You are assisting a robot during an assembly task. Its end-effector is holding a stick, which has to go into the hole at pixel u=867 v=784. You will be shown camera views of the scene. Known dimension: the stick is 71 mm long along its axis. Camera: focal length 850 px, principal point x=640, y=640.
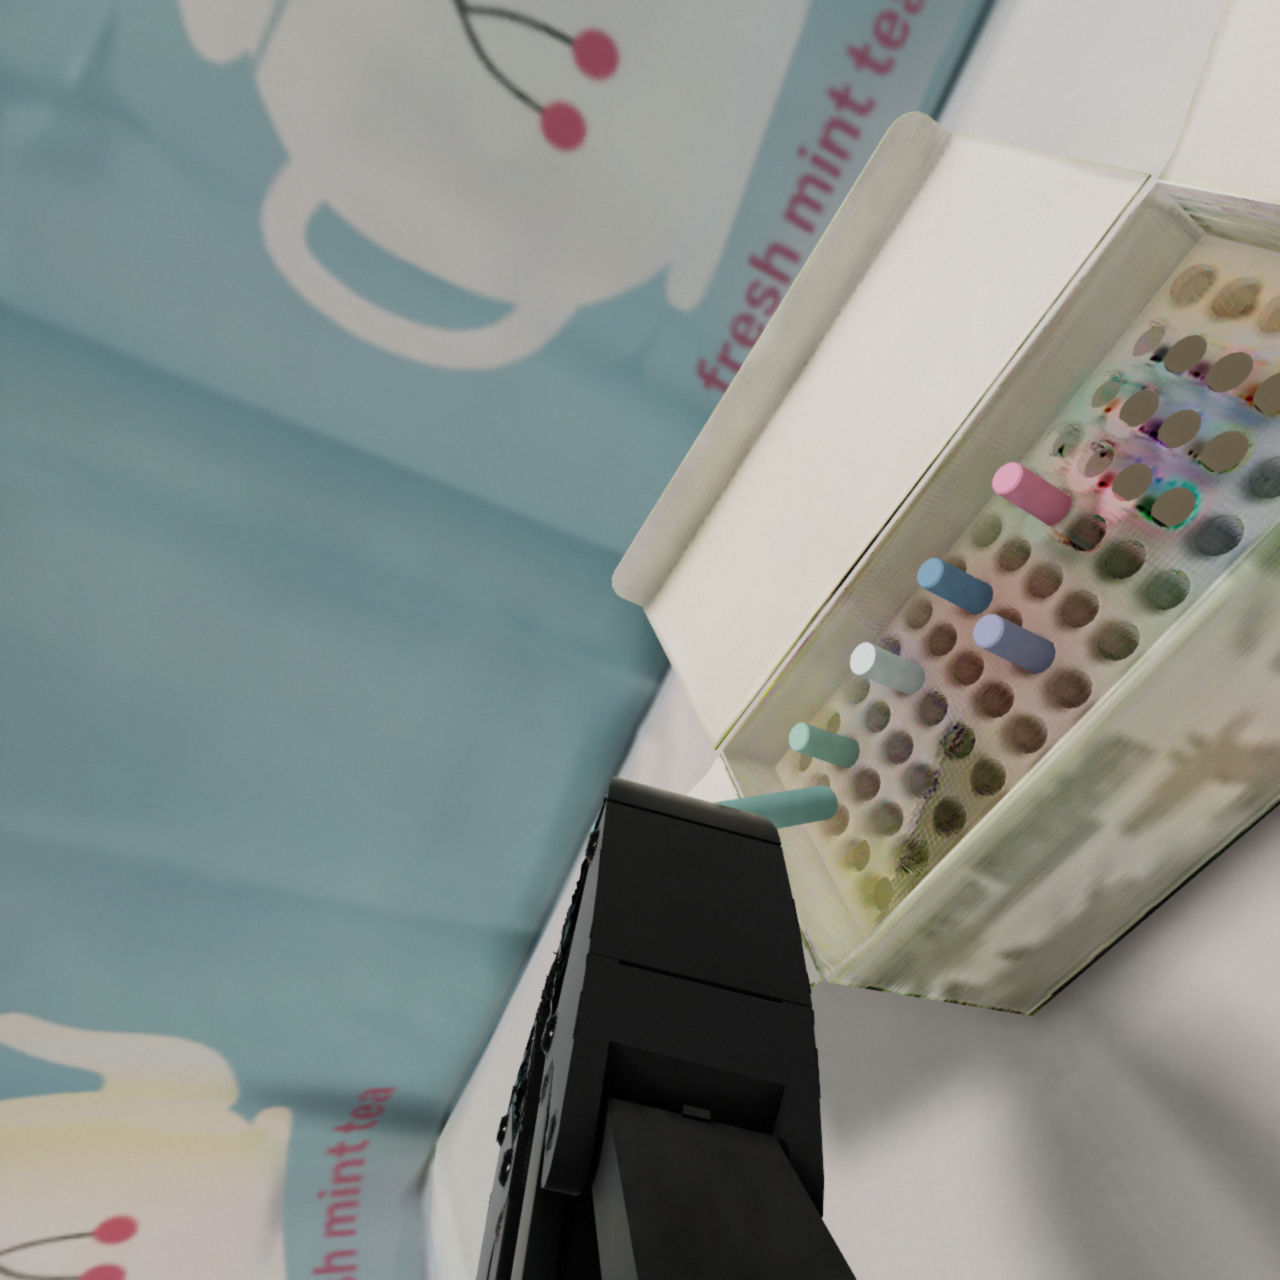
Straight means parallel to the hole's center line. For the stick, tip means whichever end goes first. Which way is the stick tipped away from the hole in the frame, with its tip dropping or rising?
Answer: rising

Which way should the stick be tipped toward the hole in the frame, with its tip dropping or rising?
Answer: dropping

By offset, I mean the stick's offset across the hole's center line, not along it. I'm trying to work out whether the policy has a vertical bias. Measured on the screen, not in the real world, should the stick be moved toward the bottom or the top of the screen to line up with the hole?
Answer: Top

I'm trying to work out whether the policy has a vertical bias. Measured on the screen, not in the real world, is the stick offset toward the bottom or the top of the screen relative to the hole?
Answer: Bottom

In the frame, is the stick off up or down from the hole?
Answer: down

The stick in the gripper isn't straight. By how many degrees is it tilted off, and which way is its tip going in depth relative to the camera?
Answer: 11°, tip away from the camera

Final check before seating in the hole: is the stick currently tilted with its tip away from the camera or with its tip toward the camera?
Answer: It is tilted with its tip 11° away from the camera.

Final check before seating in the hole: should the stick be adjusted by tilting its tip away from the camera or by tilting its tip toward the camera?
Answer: It should be adjusted by tilting its tip 11° toward the camera.

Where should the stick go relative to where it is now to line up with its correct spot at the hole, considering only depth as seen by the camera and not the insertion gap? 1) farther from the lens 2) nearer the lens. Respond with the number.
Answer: 1
